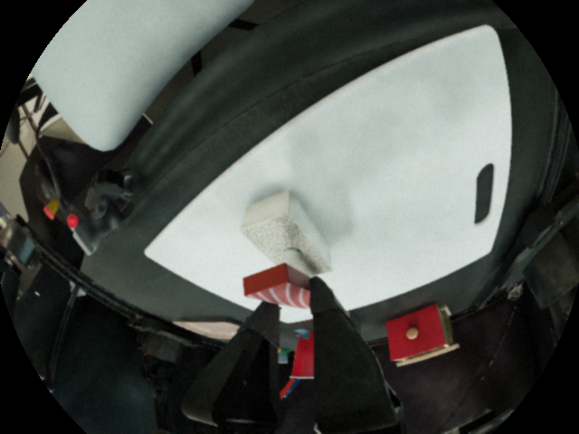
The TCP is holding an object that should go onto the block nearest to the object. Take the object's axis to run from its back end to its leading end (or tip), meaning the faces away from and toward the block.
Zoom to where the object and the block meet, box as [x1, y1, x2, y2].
[260, 190, 400, 330]
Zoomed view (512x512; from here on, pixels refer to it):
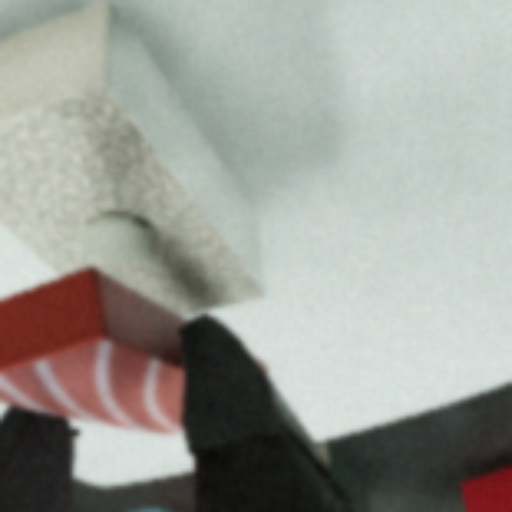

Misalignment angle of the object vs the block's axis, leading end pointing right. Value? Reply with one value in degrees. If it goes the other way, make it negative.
-12

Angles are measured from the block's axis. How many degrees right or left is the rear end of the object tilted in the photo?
12° right.

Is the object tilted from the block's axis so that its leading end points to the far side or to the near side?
near side

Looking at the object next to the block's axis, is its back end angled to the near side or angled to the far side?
far side

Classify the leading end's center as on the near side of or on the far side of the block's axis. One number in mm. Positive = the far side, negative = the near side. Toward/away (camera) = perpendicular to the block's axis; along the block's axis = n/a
0.4

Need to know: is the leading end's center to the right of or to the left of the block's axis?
right

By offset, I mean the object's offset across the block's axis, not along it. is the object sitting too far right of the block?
yes
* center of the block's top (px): (115, 242)
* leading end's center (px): (136, 349)
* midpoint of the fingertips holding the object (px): (118, 358)
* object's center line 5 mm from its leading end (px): (142, 377)
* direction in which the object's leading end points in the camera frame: [-0.18, -0.79, 0.58]

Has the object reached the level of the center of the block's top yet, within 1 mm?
no
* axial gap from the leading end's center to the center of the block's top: 21.5 mm
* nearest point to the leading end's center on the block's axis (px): (113, 348)
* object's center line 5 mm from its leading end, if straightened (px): (135, 376)
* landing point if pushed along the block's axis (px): (136, 243)
